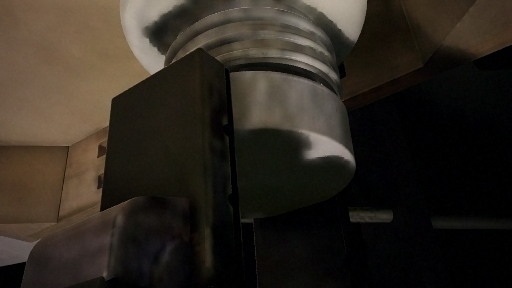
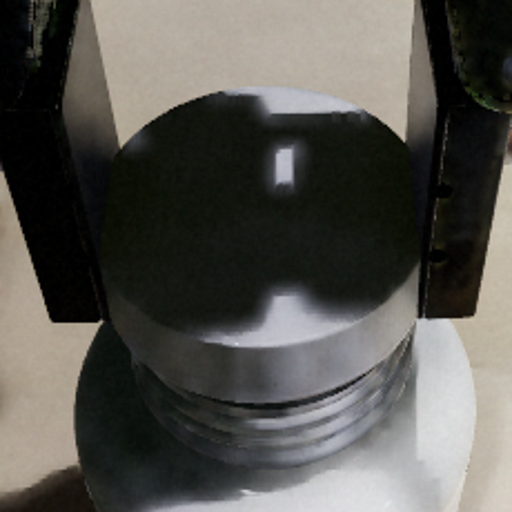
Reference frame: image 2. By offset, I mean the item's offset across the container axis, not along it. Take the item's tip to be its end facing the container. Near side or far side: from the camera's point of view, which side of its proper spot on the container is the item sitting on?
Far side
